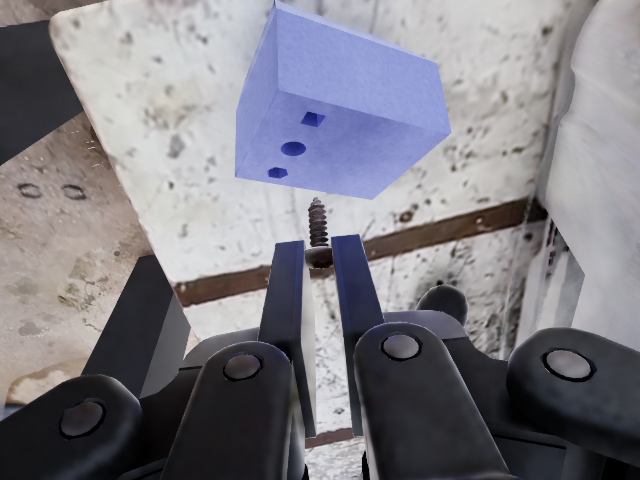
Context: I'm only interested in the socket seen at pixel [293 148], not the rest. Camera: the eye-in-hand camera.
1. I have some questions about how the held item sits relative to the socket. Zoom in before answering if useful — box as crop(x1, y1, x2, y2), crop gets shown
crop(200, 60, 430, 290)
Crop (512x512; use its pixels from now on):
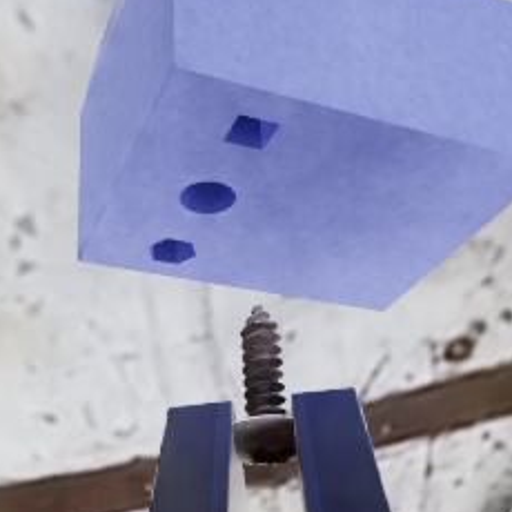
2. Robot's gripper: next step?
Move the held item 4.9 mm left and 1.9 mm away from the camera. Then push it straight in.
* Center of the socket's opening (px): [207, 198]
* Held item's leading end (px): [257, 307]
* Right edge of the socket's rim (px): [236, 196]
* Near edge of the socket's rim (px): [206, 181]
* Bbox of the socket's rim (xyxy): [179, 181, 235, 213]
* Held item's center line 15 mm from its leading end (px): [266, 440]
